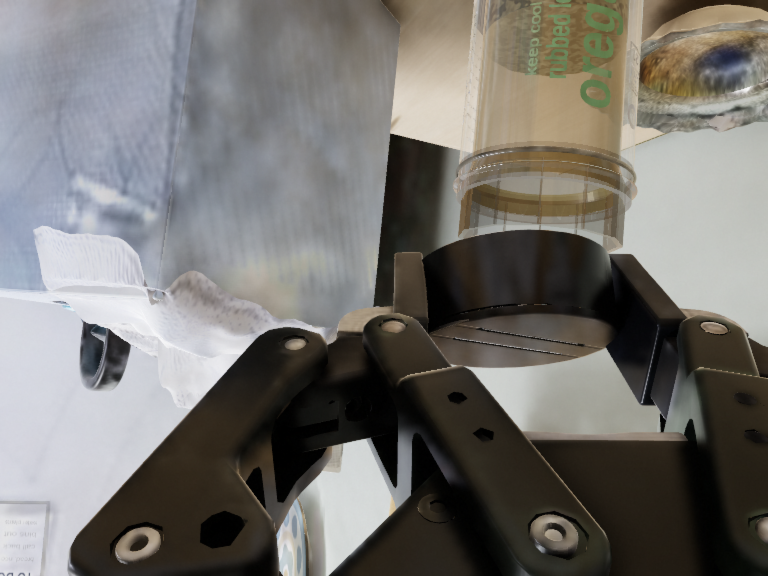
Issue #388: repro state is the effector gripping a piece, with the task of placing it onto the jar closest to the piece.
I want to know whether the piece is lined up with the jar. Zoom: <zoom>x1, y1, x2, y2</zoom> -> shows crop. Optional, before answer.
<zoom>360, 80, 760, 480</zoom>
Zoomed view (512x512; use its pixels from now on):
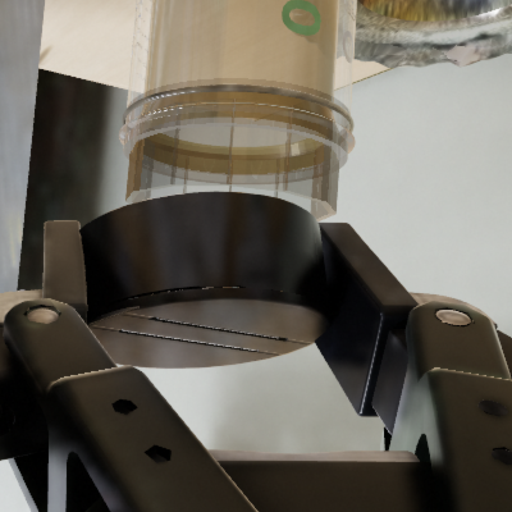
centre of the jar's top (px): [227, 208]
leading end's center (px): [190, 245]
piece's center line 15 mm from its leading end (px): [196, 315]
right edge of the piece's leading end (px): [318, 235]
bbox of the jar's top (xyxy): [126, 184, 335, 227]
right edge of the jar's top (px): [335, 214]
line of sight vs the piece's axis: 68.0°
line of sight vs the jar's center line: 78.1°
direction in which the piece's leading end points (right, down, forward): [-0.01, -0.93, 0.36]
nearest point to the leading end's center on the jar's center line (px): [223, 254]
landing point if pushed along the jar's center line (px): [194, 196]
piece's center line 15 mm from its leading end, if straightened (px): [184, 318]
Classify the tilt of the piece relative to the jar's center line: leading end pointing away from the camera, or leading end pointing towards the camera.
away
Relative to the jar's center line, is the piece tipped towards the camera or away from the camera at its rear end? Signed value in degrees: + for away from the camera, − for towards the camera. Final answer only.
-12.9
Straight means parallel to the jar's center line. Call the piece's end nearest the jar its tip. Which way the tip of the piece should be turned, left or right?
It should be turned to the right.
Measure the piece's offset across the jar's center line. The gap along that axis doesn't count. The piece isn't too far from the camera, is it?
No, it isn't.
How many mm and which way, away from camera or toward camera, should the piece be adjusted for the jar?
9.0 mm away from the camera.
